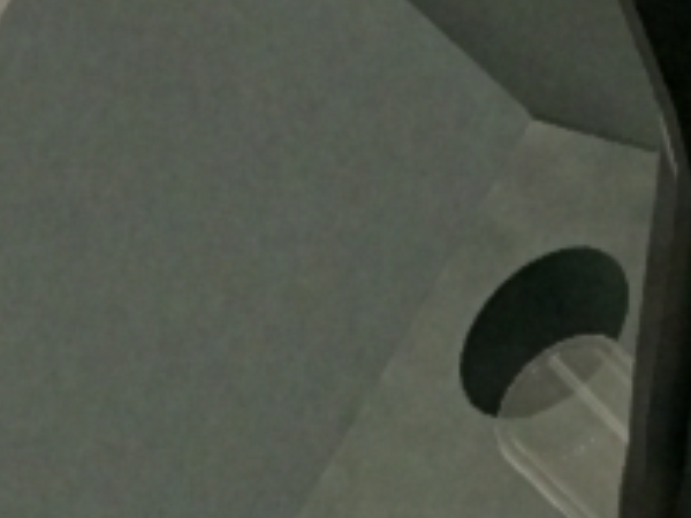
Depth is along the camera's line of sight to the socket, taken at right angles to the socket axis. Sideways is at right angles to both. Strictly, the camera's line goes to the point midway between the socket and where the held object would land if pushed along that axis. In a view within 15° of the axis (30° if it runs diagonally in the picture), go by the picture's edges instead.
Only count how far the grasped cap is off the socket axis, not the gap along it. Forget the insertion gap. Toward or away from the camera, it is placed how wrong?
Too much toward the camera
